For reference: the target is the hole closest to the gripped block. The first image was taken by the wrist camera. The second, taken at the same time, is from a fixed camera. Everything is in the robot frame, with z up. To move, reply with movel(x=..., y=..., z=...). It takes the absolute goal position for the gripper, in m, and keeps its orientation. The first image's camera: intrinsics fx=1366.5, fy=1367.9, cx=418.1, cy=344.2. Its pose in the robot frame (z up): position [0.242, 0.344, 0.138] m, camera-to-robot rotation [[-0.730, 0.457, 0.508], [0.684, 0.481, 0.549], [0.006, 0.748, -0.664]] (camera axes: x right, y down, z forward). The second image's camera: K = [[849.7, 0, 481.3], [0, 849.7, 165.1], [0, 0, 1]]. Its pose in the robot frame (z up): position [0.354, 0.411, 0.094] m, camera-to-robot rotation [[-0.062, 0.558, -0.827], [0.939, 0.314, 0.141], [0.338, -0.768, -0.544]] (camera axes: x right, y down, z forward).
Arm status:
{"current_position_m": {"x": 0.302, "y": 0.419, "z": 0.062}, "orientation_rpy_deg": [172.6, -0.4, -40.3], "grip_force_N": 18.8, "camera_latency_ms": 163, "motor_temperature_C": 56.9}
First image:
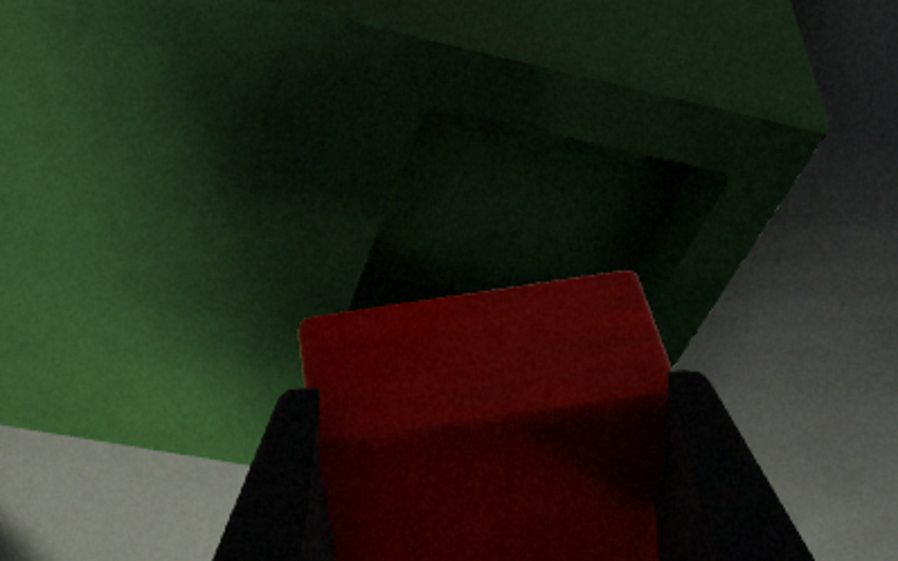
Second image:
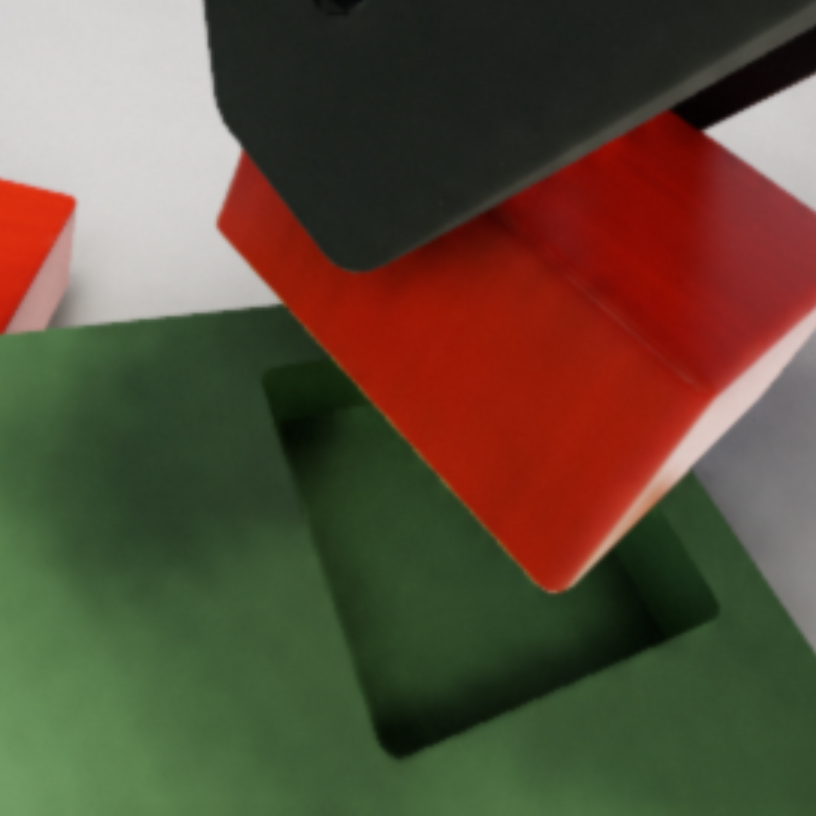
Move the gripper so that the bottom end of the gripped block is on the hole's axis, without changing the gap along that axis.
movel(x=0.299, y=0.426, z=0.062)
